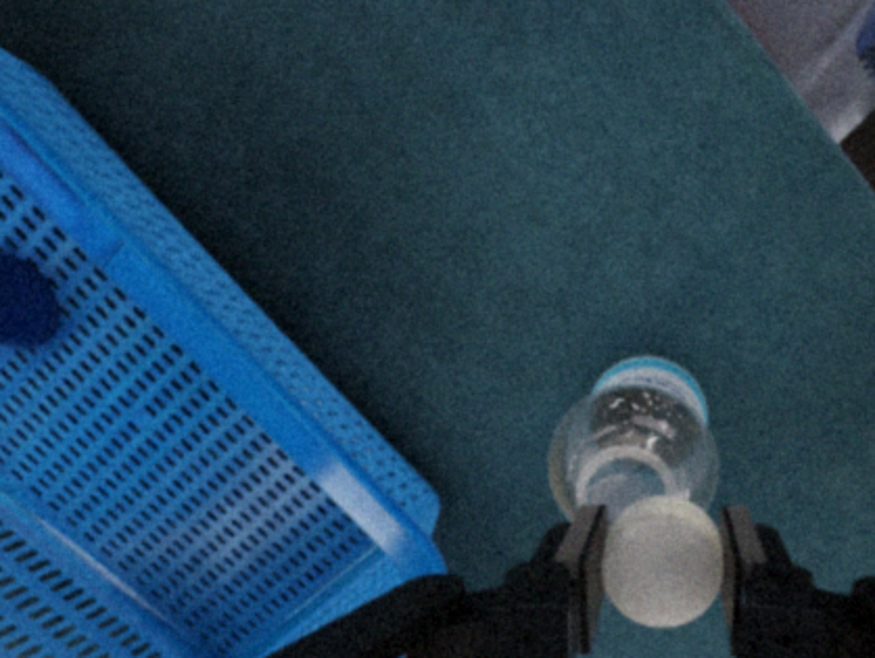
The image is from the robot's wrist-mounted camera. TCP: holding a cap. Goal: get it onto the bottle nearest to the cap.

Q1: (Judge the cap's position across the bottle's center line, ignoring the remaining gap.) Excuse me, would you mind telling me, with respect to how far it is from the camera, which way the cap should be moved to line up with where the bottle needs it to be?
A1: Nearer the camera
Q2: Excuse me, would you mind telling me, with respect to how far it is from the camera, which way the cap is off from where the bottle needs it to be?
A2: Too far from the camera
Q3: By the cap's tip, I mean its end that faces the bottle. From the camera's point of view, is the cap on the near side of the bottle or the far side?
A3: The far side.
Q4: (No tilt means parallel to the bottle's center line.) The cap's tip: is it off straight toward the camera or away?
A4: Away, by 7°.
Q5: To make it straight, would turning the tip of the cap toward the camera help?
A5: Yes
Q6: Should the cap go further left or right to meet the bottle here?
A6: left
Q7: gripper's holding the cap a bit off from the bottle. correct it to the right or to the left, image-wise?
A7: to the left
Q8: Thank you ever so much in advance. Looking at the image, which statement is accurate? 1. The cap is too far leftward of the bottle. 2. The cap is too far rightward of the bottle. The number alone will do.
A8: 2
